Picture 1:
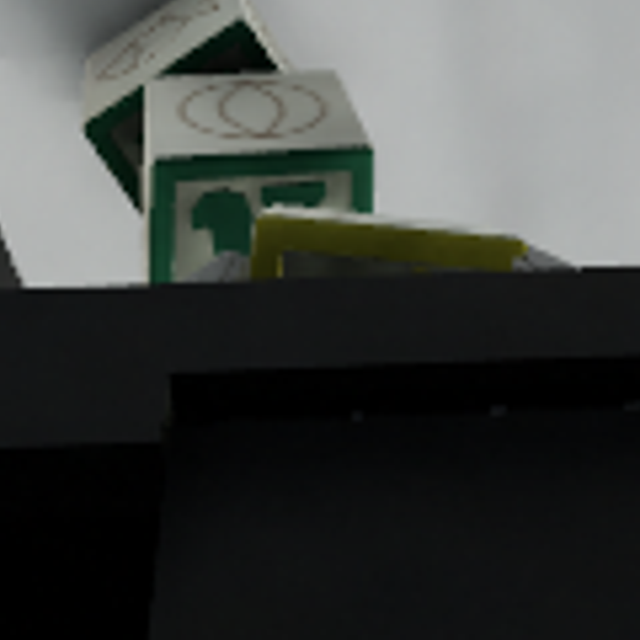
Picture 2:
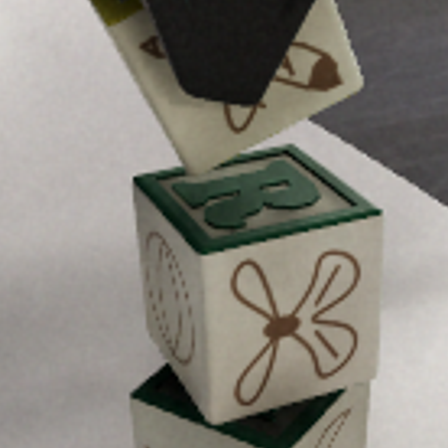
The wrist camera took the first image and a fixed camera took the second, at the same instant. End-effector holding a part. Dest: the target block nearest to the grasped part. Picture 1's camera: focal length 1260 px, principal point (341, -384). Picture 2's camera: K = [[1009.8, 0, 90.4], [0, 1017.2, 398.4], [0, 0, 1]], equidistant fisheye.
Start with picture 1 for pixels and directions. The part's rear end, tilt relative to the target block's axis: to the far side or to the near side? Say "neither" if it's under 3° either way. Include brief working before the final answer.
Leading end at (373, 346)
10 mm back along its center line: (375, 358)
If it were straight, that would be at (390, 396)
The difference has a component of 35.6 px to the near side
At about 8.28 px/mm, that's 35.6 / 8.28 = 4.3 mm
Its rear end leans asin(4.3 / 10) = 25° that way, so its leading end points to the far side
=> Near side
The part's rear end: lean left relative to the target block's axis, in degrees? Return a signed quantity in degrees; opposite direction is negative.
3
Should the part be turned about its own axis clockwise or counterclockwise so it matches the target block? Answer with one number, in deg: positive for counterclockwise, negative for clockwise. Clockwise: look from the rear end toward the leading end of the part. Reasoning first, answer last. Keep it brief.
Across its leading end, its midline runs from (254, 334) to (493, 359)
Matched to the target block, that would run from (253, 349) to (493, 344)
So it's rolled about 6° clockwise
=> 6
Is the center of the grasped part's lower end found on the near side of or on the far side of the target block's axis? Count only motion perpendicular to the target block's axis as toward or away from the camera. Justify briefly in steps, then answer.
Picture 1: leading end at (373, 346), target block at (262, 265)
Picture 2: leading end at (245, 86), target block at (252, 190)
Let g be the gap along the axis, d the offset away from picture 1's camera, and s the offset to the right in picture 1
s ≈ 10.6 mm
In picture 1 it looks 12.5 mm out along the axis: 0.47 g + 0.88 d - 0.05 s = 12.5
In picture 2 it looks 16.4 mm out along the axis: 0.91 g + 0.27 d + 0.32 s = 16.4
Solving: g = 11.8 mm, d = 8.5 mm
=> Far side
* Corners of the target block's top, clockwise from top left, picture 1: (148, 158), (377, 145), (373, 369), (144, 388)
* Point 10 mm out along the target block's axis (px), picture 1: (272, 306)
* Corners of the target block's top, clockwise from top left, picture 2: (128, 174), (295, 139), (389, 210), (198, 253)
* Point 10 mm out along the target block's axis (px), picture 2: (250, 128)
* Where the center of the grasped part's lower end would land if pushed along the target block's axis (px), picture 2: (248, 155)
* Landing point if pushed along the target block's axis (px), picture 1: (356, 296)
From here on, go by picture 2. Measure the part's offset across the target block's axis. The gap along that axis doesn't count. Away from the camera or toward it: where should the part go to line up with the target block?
Toward it
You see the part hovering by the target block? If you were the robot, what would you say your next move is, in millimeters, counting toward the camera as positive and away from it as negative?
+13.6 mm
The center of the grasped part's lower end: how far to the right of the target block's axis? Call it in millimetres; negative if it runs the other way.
-0.4
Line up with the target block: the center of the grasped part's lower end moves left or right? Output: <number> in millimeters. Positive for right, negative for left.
0.4
